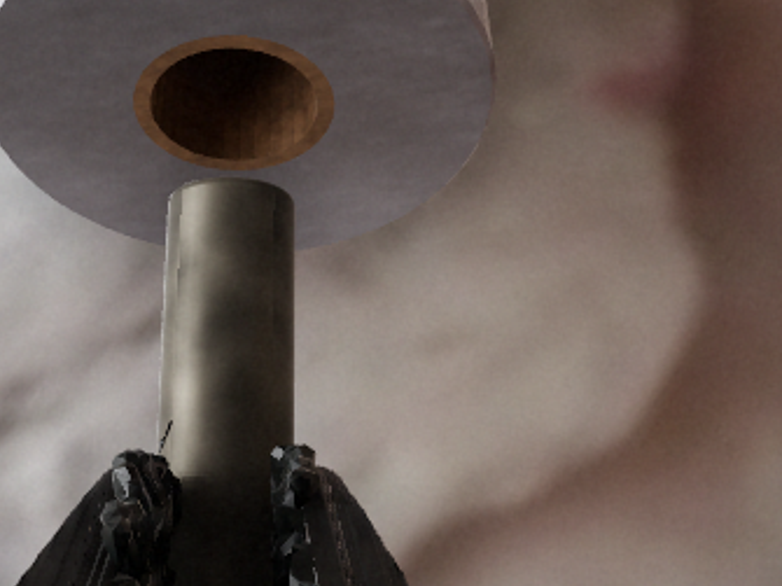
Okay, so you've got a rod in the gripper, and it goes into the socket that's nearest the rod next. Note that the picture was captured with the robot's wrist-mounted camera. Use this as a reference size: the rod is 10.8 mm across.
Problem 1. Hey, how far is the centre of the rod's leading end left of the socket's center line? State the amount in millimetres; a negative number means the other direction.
-0.2

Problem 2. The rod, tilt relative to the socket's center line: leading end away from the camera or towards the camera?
towards

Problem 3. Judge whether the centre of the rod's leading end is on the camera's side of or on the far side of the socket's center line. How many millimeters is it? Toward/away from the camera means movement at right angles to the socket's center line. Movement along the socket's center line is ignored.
0.4 mm to the camera's side
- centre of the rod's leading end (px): [232, 197]
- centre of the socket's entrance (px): [233, 106]
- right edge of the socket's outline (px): [317, 110]
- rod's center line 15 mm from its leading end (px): [227, 369]
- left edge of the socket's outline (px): [149, 103]
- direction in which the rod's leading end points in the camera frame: [0.03, -0.91, 0.41]
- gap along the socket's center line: 10.8 mm
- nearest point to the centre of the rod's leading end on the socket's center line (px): [229, 199]
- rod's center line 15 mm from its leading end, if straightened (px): [225, 348]
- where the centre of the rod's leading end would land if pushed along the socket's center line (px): [235, 104]
